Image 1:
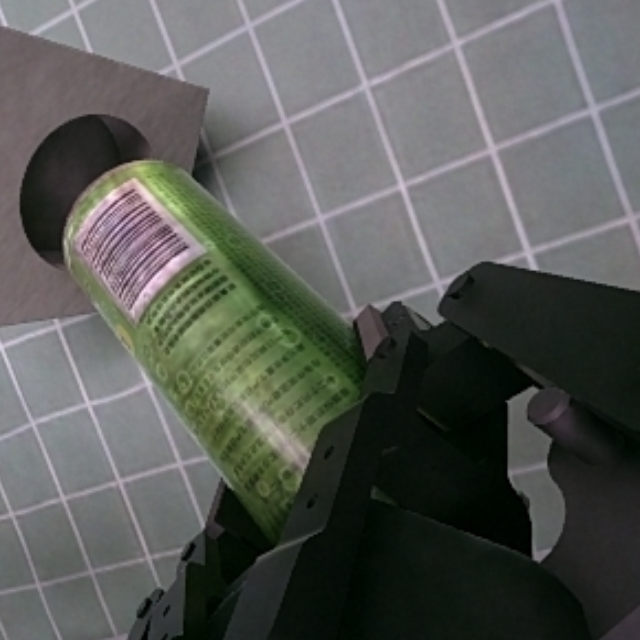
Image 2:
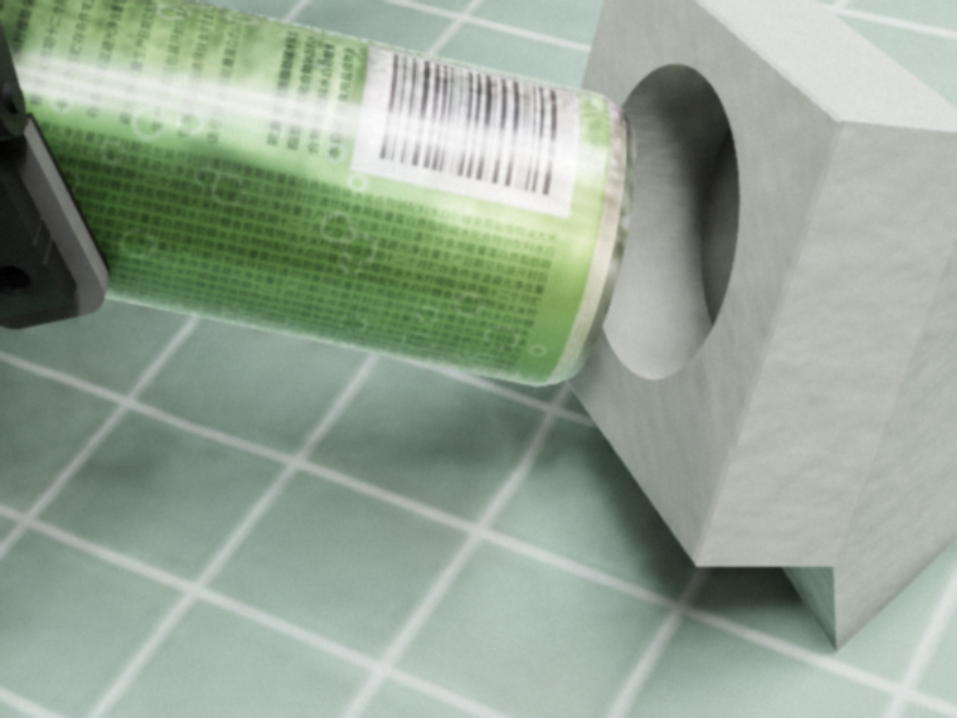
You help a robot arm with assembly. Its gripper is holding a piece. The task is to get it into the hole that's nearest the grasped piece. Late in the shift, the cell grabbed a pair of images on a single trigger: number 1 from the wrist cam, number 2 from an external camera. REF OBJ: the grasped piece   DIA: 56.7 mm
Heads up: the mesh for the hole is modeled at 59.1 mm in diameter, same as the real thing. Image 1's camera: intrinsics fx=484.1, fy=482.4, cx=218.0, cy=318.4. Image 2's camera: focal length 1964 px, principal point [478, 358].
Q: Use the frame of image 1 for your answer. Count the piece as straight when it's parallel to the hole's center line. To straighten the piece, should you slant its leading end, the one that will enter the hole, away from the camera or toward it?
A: away
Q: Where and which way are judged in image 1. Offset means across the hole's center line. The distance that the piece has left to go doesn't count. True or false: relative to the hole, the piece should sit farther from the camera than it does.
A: False
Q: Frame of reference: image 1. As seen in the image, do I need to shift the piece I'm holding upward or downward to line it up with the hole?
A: upward
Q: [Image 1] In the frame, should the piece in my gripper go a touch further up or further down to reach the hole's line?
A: up
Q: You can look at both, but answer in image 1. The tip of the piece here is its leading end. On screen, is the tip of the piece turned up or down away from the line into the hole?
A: up
